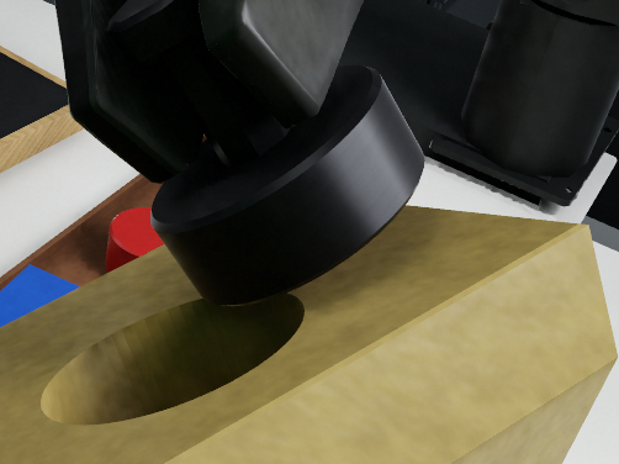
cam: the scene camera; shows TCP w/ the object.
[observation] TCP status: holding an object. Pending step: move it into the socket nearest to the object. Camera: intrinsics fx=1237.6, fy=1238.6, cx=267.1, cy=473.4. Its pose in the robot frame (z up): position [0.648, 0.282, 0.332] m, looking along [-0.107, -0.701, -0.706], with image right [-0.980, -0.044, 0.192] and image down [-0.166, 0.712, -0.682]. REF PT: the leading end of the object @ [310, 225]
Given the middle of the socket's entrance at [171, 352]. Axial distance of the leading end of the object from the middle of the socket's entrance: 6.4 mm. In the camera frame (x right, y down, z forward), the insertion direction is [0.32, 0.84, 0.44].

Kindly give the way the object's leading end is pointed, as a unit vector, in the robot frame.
[-0.68, 0.14, -0.72]
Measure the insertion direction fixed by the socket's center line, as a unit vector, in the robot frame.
[-0.50, 0.28, -0.82]
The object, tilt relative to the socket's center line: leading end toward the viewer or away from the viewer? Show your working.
If it were straight, the object would be seen about 74° from end-on
It's seen about 69° from end-on
Its back end leans 74 - 69 = 5° toward the viewer, so its leading end points away from the viewer
=> Away
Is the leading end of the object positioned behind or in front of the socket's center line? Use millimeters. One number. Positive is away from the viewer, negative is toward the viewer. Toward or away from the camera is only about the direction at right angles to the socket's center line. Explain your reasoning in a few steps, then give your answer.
Leading end at [310, 225], socket at [171, 352]
Gap along the axis ≈ 6.4 mm
Pushed straight in, it lands at [322, 261]
Its miss has a component of 33.0 px away from the viewer
Scale that way ≈ 2.02 px/mm
Offset = 33.0 / 2.02 = 16.3 mm
=> 16.3
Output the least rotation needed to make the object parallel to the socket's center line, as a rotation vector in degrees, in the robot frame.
[5, -11, -7]
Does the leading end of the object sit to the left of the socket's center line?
No
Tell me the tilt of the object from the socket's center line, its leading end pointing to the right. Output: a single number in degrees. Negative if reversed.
13
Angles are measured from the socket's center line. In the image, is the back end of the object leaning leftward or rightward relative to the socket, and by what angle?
Leftward, 13°
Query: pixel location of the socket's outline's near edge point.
[179, 404]
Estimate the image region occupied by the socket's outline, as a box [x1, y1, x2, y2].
[41, 289, 303, 424]
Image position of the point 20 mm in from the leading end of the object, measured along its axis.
[245, 120]
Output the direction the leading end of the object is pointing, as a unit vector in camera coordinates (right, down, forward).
[0.52, 0.71, 0.48]
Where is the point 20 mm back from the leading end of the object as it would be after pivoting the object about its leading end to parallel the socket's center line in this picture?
[270, 105]
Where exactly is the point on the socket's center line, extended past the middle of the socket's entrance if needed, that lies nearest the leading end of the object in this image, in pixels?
[156, 315]
